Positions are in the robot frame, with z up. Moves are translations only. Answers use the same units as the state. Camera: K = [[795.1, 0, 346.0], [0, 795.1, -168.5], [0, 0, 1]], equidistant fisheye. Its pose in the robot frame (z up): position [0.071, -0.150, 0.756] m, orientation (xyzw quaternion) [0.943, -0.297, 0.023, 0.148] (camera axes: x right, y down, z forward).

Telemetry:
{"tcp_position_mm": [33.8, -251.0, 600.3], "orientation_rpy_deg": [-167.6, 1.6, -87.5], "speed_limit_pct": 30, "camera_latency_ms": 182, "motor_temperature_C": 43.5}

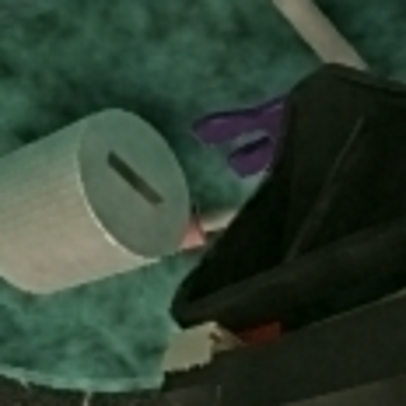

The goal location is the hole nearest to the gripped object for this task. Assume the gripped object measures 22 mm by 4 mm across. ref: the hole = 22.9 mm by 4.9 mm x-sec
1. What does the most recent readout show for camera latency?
182 ms
